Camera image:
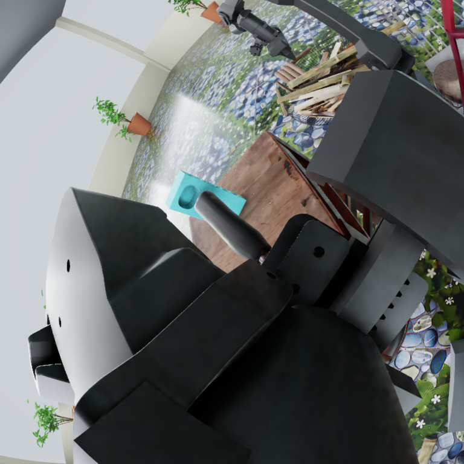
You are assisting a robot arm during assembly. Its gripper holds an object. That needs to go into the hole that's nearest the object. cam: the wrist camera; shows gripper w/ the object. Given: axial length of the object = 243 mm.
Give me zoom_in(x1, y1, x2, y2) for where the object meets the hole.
zoom_in(160, 130, 280, 250)
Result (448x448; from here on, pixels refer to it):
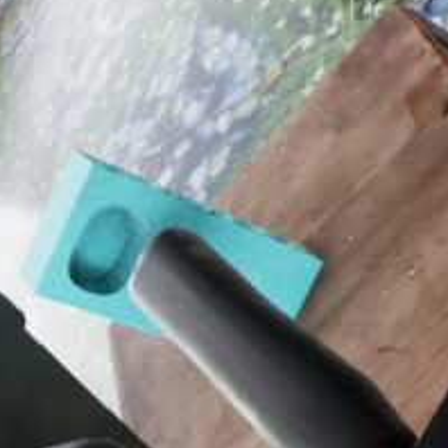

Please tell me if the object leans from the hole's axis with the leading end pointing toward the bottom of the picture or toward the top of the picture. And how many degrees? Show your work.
Leading end at (164, 266)
50 mm back along its center line: (231, 330)
If it were straight, that would be at (235, 325)
The difference has a component of 3.6 px toward the bottom of the picture
At about 3.32 px/mm, that's 3.6 / 3.32 = 1.1 mm
Its back end leans asin(1.1 / 50) = 1° that way, so its leading end points toward the top of the picture
Answer: up, 1°

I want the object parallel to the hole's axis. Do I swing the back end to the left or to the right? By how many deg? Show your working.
Leading end at (164, 266)
50 mm back along its center line: (231, 330)
If it were straight, that would be at (235, 325)
The difference has a component of 3.6 px to the left
At about 3.4 px/mm, that's 3.6 / 3.4 = 1.1 mm
Its back end leans asin(1.1 / 50) = 1° that way, so its leading end points to the right
Answer: right, 1°

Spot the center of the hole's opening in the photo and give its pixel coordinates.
(108, 251)

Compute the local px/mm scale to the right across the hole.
2.9

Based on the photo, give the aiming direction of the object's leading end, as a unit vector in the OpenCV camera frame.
[-0.46, -0.45, 0.77]

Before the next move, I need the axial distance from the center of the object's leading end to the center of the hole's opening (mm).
19.9 mm

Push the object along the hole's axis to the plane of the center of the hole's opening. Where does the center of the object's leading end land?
(142, 248)

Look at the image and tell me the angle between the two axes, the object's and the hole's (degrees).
2°
